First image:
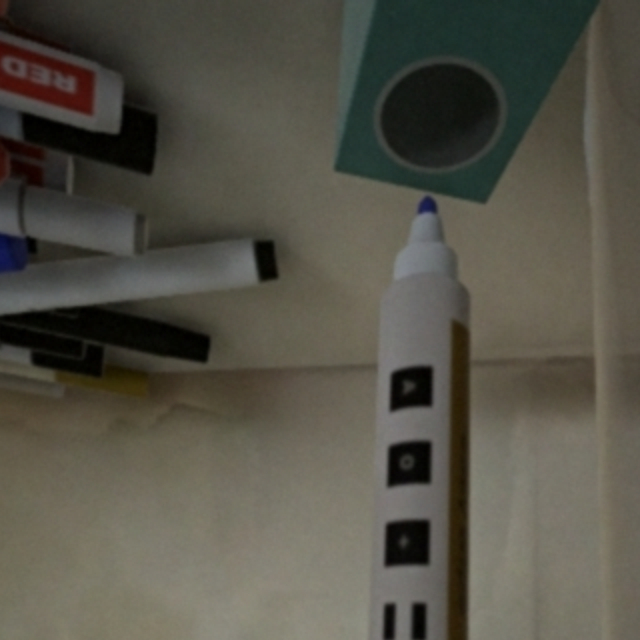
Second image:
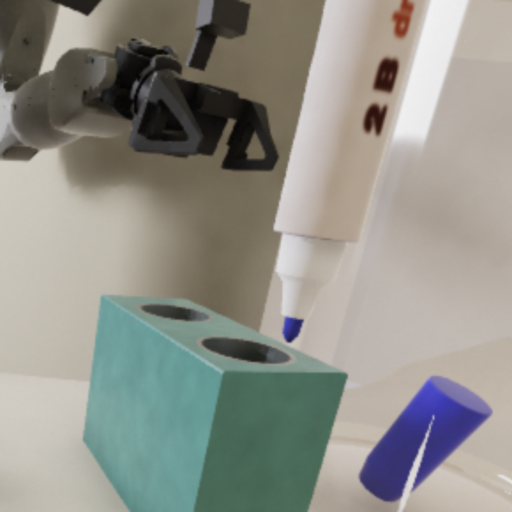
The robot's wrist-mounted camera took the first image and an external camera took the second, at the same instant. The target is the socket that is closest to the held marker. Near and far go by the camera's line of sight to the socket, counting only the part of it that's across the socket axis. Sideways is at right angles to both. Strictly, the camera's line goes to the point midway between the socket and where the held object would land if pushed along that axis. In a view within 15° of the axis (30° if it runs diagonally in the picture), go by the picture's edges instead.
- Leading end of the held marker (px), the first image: (427, 197)
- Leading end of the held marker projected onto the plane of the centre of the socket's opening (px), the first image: (428, 173)
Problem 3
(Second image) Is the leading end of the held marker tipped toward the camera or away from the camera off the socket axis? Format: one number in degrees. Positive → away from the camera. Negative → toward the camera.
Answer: 0
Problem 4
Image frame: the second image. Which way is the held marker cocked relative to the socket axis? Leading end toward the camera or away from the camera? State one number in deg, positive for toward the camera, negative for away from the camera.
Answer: 0
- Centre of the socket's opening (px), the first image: (439, 120)
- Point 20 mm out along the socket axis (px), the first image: (436, 214)
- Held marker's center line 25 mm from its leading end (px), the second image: (317, 228)
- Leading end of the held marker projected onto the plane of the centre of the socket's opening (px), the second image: (282, 365)
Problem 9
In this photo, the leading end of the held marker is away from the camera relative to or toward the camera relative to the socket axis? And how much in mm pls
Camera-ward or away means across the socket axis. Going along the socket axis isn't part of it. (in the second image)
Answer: Toward, 8.2 mm
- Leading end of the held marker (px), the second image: (288, 342)
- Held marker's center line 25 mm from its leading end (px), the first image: (425, 308)
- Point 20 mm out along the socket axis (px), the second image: (263, 268)
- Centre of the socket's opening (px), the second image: (245, 349)
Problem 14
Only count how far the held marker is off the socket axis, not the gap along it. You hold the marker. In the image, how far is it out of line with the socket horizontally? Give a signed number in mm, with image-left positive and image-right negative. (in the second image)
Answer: -9.1 mm
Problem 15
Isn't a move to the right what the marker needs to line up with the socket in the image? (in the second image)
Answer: No
